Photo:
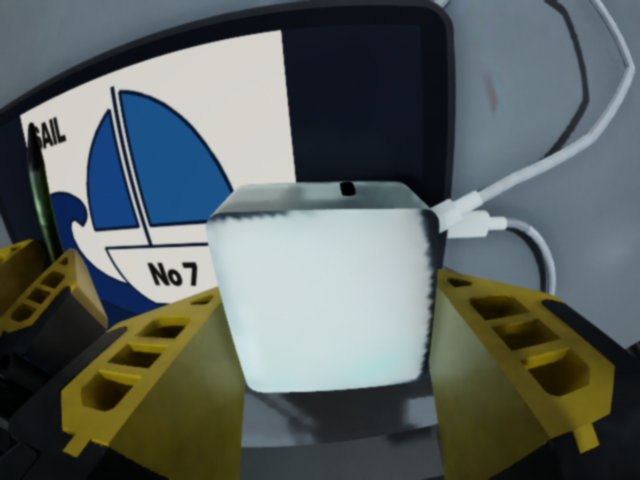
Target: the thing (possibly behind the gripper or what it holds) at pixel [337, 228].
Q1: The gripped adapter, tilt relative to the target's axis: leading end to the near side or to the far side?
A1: far side
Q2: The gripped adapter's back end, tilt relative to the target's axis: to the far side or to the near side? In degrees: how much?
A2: near side, 4°
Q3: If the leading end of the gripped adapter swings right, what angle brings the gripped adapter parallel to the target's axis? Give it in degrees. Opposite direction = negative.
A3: 3
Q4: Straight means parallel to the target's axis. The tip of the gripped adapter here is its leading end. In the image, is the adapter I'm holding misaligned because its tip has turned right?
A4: No
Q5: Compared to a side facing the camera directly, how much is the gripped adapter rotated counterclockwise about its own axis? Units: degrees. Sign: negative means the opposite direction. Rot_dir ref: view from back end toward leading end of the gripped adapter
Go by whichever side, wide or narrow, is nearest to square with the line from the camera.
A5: 0
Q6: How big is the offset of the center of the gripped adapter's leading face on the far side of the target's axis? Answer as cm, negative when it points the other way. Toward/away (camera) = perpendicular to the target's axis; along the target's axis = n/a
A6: 0.06
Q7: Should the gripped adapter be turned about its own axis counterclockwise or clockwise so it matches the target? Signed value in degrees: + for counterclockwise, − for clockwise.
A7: 1
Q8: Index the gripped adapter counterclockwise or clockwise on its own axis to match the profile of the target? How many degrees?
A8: counterclockwise, 1°
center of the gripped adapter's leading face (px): (329, 267)
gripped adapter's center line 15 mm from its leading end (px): (331, 295)
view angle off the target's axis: 26°
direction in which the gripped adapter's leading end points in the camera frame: [-0.01, -0.40, 0.91]
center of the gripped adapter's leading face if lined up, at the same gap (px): (338, 266)
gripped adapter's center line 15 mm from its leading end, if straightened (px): (328, 299)
